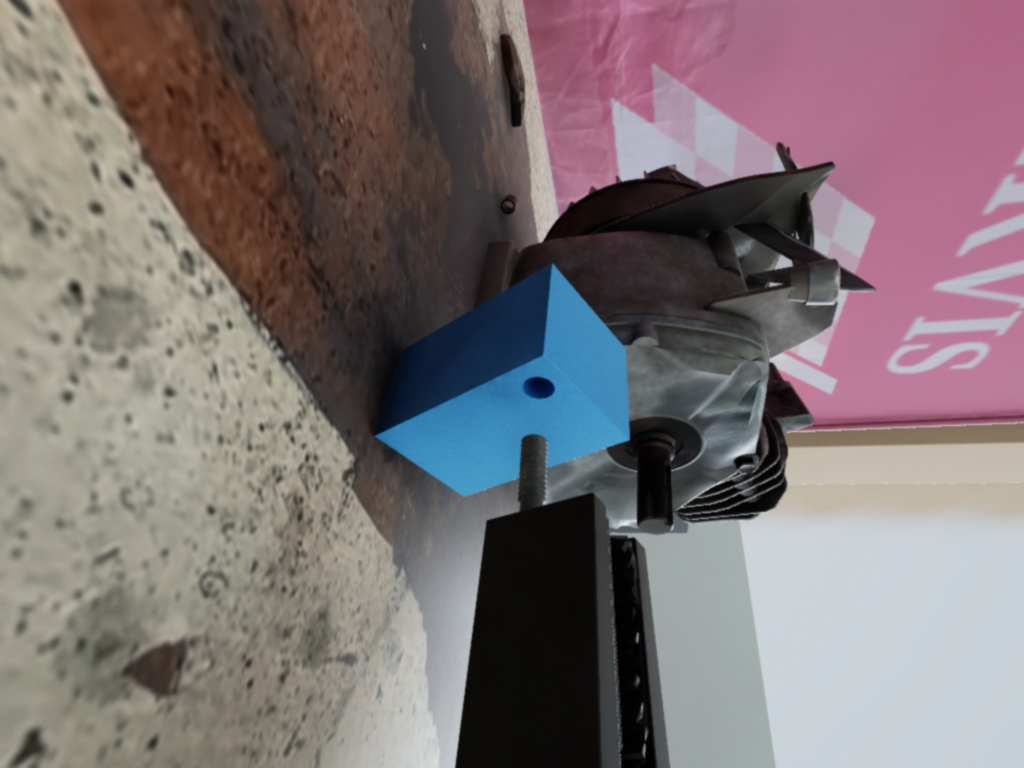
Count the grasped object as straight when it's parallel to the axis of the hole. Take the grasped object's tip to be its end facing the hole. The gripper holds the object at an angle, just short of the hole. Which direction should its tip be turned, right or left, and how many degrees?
Right, 2.5 degrees
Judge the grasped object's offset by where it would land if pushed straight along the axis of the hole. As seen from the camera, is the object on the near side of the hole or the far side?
far
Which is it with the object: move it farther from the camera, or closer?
Move it closer to the camera, 9 mm.
